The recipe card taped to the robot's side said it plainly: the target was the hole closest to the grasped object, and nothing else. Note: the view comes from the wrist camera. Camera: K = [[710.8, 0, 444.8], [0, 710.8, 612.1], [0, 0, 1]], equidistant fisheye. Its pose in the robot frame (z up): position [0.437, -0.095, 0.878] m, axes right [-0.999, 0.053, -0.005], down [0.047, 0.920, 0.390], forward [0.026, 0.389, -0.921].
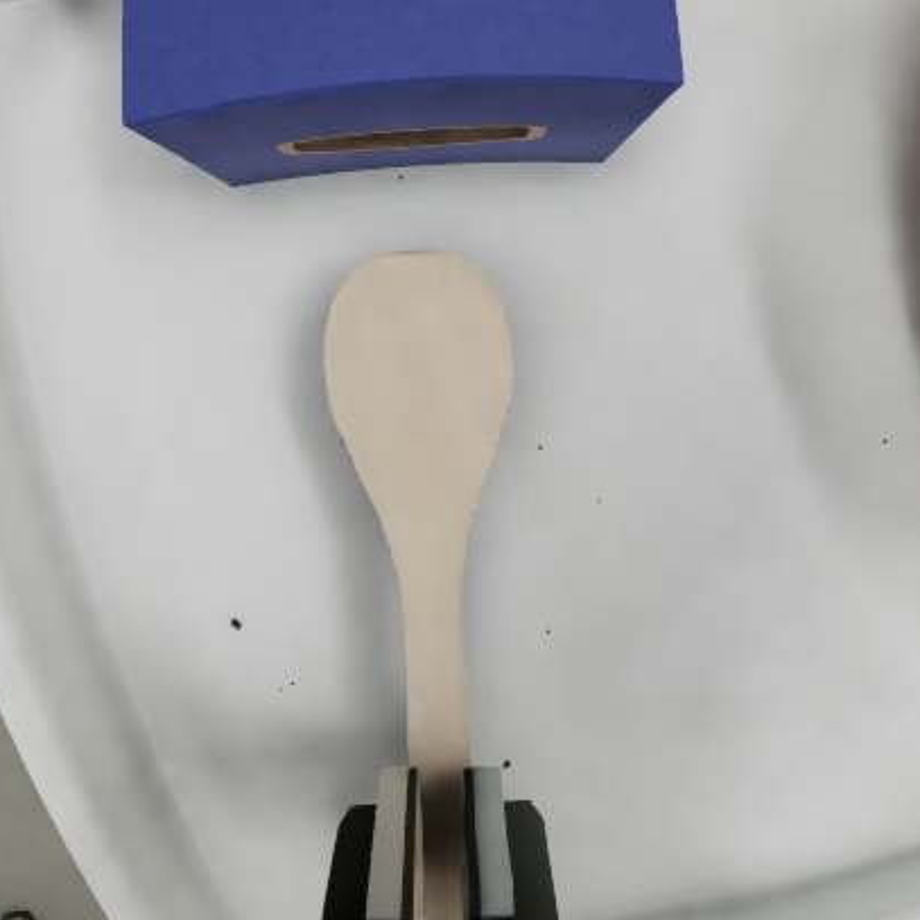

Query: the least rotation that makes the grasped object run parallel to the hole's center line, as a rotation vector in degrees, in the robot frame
[-7, 0, 0]
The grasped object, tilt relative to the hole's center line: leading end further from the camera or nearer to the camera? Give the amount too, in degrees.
7° further
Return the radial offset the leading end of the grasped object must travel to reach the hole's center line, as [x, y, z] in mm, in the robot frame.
[-1.0, 0.0, 4.6]
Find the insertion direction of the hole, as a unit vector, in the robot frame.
[0.00, -1.00, 0.00]
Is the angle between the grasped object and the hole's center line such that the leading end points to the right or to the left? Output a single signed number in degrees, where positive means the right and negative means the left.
0
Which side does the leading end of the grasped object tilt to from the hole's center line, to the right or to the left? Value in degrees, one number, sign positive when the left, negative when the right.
0
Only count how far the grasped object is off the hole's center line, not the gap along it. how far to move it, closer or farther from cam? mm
closer, 5 mm
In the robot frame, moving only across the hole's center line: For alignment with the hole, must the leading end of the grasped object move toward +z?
yes
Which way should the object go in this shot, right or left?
It should go right.
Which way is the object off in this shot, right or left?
It's off to the left.
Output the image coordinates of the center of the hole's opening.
(411, 138)
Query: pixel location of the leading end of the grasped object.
(412, 250)
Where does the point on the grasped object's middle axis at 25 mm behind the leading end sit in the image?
(420, 403)
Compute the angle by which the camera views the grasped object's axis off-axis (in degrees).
76
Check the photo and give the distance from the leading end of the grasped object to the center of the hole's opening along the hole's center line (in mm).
18
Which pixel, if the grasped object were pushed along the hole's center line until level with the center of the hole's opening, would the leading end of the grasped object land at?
(406, 146)
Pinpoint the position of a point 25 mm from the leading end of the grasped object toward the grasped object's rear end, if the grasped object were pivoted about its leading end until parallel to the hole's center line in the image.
(422, 403)
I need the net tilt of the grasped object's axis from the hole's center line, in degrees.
7
